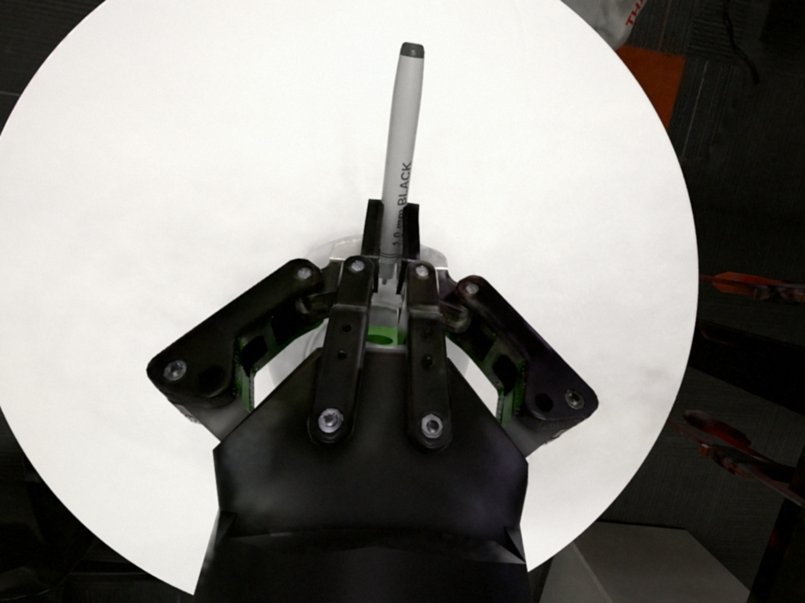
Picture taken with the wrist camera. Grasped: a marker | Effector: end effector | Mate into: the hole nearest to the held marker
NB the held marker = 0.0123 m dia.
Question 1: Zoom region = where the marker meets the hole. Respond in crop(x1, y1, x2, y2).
crop(250, 170, 460, 380)
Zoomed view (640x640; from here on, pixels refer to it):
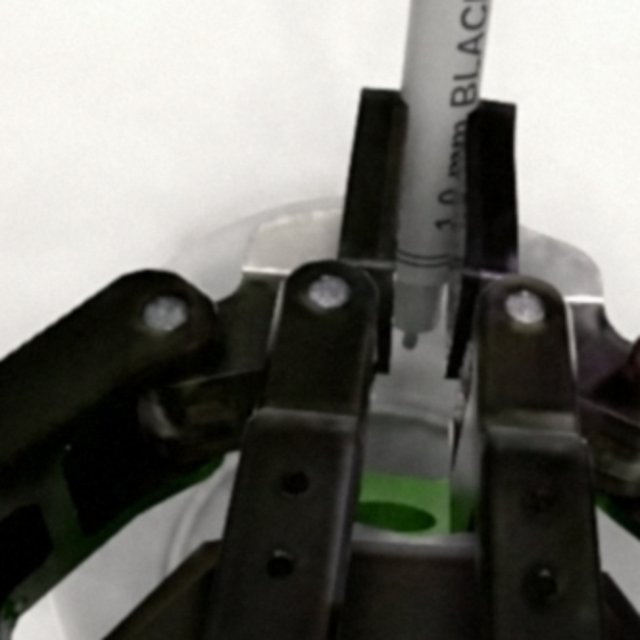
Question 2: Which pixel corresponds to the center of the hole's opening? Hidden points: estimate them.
[388, 516]
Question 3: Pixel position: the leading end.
[408, 348]
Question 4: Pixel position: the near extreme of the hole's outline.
[386, 531]
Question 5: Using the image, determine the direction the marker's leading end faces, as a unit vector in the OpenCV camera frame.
[-0.13, 0.78, 0.62]
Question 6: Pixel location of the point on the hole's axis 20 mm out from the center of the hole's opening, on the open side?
[402, 405]
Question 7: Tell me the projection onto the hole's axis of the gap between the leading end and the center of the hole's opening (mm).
30.0
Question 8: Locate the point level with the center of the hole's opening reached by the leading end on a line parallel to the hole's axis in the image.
[388, 516]
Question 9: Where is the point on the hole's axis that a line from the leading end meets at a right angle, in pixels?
[409, 348]
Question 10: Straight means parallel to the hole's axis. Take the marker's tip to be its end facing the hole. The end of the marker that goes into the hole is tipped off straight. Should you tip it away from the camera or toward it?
toward
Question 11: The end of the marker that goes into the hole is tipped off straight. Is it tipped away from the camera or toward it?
away
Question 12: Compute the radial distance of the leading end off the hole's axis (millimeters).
0.1
